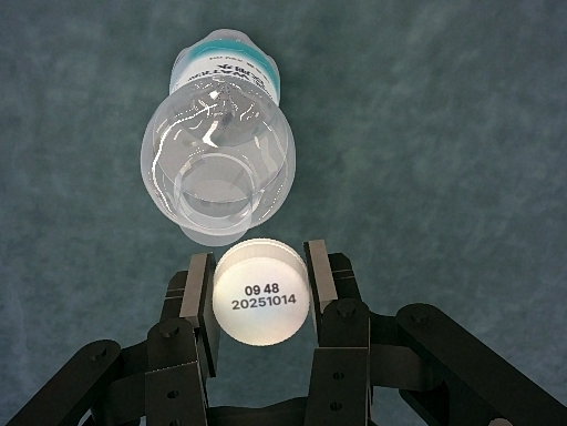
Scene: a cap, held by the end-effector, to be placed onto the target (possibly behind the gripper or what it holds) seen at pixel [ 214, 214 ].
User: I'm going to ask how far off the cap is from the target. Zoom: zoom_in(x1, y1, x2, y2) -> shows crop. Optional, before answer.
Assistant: zoom_in(110, 40, 420, 350)
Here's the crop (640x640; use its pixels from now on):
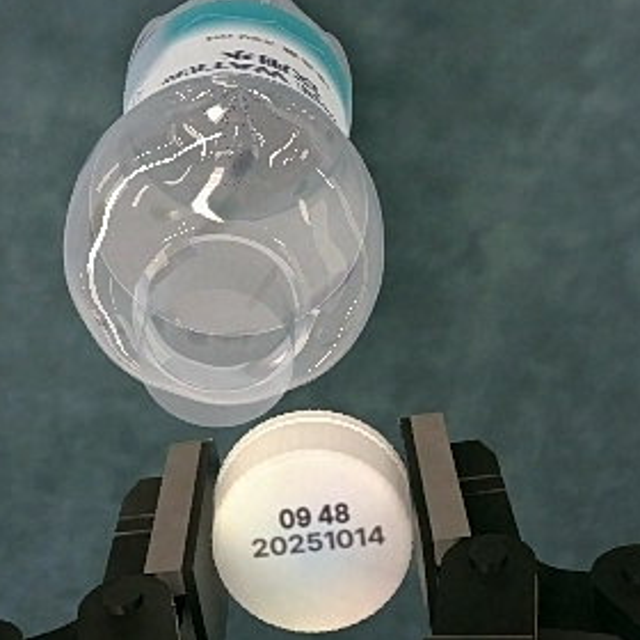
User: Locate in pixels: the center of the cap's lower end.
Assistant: (313, 502)
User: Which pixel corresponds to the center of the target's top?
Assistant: (216, 359)
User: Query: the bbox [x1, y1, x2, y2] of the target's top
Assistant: [137, 288, 293, 427]
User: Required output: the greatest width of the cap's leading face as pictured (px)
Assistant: 198
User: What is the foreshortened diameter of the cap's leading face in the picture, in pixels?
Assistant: 181
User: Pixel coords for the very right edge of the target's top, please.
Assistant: (294, 361)
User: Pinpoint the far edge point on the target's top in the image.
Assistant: (216, 427)
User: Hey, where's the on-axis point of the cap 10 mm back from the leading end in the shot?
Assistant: (312, 531)
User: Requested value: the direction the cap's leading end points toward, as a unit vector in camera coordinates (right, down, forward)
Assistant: [-0.03, -0.31, 0.95]
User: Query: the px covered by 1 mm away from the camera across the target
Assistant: 5.6
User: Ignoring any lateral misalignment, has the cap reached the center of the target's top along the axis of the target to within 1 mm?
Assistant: No
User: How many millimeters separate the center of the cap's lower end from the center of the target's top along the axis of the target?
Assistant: 18 mm
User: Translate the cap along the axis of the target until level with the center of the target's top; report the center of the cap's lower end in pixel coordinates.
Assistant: (310, 442)
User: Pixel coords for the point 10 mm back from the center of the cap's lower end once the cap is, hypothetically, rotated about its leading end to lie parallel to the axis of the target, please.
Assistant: (314, 540)
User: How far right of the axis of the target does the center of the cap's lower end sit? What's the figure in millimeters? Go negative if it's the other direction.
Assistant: 16
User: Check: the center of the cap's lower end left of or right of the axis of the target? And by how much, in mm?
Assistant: 16 mm right
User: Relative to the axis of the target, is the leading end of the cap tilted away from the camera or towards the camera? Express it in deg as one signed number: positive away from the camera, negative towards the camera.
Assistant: 9
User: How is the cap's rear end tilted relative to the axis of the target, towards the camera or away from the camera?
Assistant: Towards
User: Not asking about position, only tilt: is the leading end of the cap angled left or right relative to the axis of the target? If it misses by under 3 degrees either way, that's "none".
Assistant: none
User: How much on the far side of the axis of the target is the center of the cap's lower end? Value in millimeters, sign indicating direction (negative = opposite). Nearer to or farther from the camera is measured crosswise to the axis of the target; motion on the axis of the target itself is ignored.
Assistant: 15
